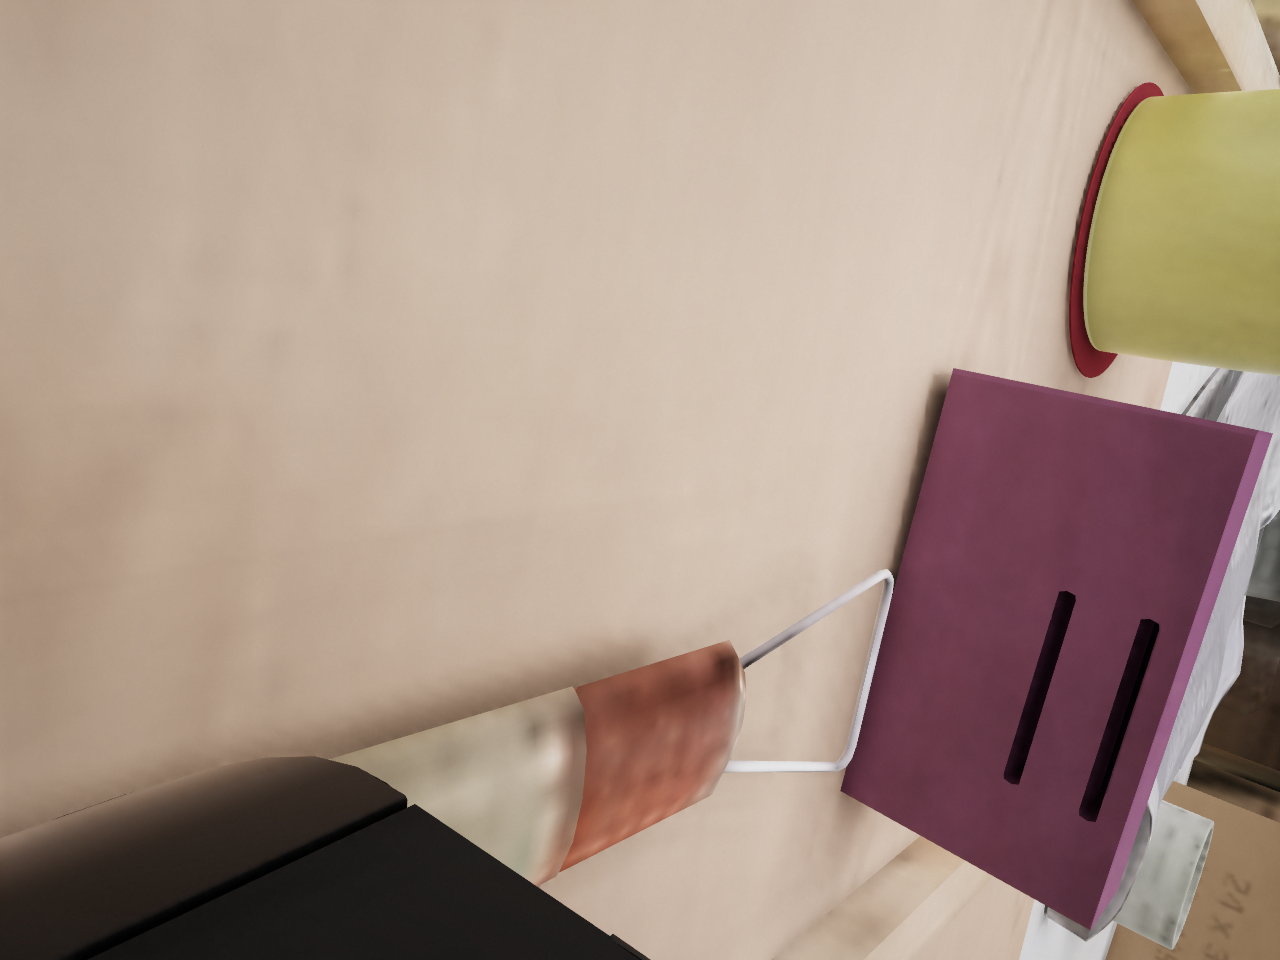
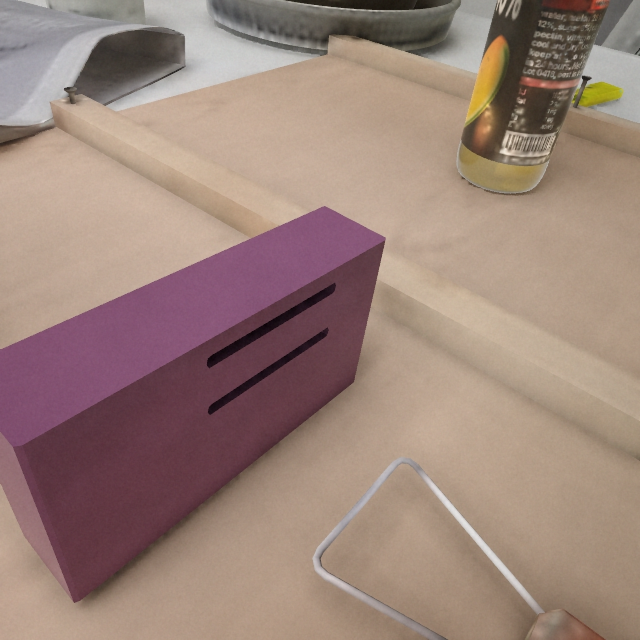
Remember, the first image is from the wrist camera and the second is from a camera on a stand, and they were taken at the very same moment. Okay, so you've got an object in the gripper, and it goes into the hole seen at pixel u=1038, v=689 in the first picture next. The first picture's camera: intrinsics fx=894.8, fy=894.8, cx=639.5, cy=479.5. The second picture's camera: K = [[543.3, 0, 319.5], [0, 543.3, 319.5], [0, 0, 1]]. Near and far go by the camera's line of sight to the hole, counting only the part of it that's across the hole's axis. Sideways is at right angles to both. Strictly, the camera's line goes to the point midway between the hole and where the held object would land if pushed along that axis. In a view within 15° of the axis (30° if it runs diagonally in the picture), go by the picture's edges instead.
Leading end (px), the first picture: [871, 667]
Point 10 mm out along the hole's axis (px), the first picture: [1023, 698]
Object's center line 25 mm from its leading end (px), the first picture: [805, 696]
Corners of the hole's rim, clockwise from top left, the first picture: [1059, 588], [1077, 594], [1018, 787], [1001, 779]
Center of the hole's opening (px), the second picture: [274, 367]
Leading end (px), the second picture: [357, 501]
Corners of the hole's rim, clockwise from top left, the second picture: [207, 406], [329, 326], [327, 335], [207, 416]
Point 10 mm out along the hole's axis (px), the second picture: [301, 387]
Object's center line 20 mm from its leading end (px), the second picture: [421, 551]
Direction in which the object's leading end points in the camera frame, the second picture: [-0.77, -0.48, 0.41]
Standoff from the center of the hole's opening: 34.5 mm
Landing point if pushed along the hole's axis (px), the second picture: [265, 426]
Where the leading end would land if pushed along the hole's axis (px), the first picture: [938, 641]
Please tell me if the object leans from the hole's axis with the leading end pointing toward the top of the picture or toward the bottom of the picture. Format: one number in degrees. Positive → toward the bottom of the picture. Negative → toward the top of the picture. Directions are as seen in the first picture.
-1
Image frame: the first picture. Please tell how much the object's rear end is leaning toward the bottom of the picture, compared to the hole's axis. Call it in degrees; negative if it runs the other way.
1
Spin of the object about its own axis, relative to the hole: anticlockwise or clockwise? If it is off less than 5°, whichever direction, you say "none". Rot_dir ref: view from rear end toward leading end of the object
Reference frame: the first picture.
none
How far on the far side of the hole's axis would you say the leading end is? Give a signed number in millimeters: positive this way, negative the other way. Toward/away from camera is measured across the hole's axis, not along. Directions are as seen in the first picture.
14.6
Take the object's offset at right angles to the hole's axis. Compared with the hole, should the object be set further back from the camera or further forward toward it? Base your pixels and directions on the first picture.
Further forward
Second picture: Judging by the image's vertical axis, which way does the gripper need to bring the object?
Up
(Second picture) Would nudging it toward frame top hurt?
No
